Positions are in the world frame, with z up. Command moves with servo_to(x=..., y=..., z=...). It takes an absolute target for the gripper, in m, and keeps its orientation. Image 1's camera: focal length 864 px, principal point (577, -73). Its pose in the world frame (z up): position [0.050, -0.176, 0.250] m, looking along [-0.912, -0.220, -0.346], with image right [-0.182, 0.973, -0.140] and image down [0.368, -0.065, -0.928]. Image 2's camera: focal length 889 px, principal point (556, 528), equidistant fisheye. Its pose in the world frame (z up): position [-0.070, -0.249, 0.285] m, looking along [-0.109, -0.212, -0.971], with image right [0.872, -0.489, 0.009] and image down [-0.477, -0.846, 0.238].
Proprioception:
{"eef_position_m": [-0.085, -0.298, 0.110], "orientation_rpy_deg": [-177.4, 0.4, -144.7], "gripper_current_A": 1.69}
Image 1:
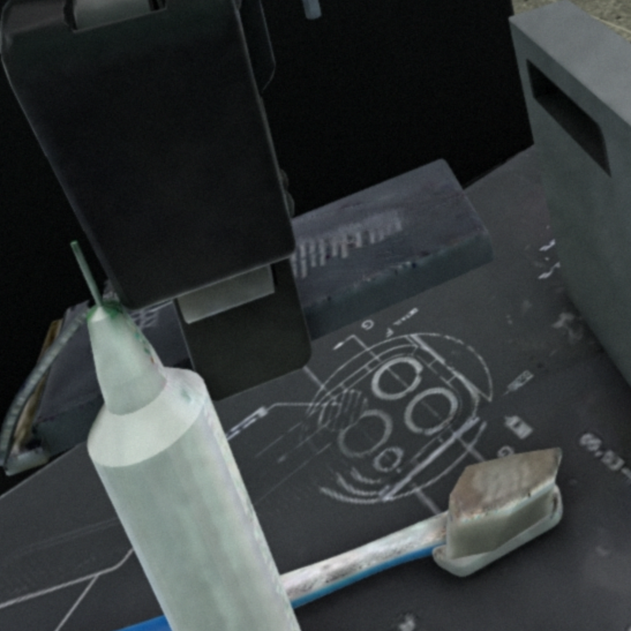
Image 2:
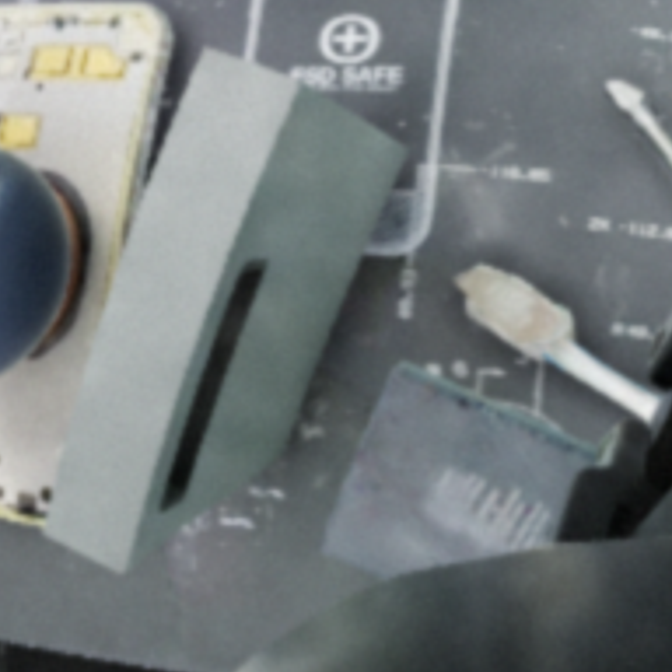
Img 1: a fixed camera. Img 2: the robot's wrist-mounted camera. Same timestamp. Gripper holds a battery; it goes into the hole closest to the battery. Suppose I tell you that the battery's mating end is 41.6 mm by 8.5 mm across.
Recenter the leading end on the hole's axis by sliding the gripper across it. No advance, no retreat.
servo_to(x=-0.081, y=-0.295, z=0.129)
